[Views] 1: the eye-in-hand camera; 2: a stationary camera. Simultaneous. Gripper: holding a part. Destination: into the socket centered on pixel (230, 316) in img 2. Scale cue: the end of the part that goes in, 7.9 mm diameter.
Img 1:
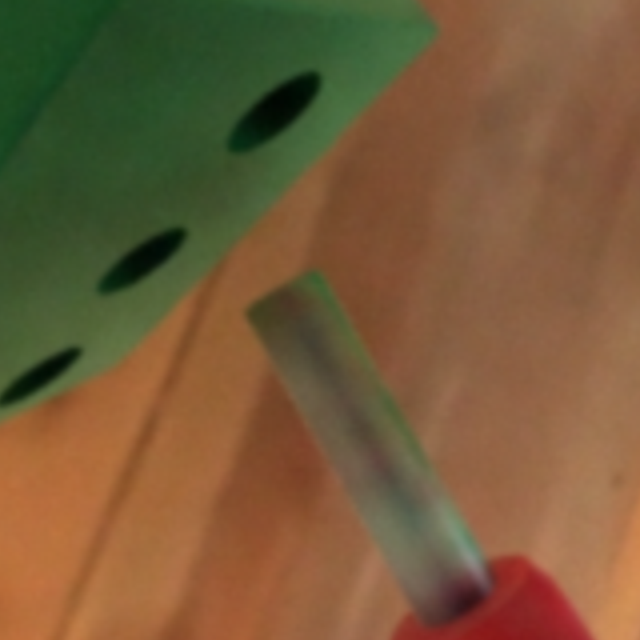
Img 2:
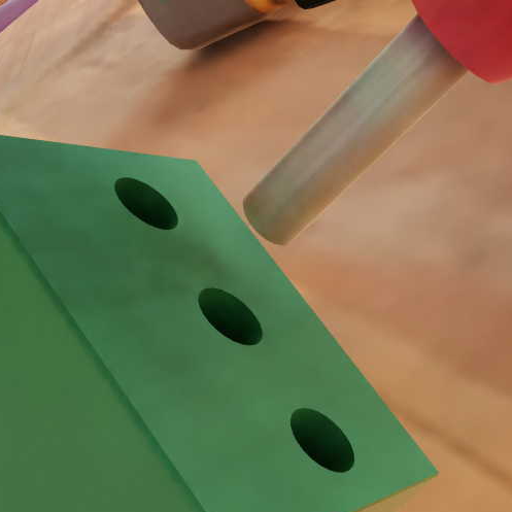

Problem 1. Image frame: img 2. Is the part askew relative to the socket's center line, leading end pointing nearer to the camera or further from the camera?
further
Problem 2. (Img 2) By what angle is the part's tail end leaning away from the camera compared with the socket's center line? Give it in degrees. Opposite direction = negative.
-7.6
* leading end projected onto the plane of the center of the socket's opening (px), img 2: [222, 275]
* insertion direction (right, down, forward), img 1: [-0.63, -0.77, 0.06]
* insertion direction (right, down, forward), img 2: [-0.60, 0.62, 0.52]
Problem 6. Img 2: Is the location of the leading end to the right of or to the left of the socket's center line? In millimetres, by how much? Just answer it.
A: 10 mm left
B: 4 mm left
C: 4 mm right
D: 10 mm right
B
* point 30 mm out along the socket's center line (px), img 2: [393, 122]
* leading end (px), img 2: [267, 220]
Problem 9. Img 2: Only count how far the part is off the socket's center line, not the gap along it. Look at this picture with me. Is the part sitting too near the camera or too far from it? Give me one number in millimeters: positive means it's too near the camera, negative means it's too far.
-7 mm
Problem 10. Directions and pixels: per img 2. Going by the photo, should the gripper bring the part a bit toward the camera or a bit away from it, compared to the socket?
A bit toward the camera, 7 mm.
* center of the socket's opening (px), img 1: [143, 261]
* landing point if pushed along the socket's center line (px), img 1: [213, 207]
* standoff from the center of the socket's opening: 10 mm
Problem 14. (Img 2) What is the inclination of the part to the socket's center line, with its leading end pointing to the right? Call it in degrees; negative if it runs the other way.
-5.1
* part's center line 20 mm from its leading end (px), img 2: [380, 105]
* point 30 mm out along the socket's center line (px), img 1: [357, 529]
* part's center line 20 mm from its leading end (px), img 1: [394, 489]
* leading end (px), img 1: [281, 291]
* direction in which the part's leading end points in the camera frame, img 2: [-0.62, 0.49, 0.61]
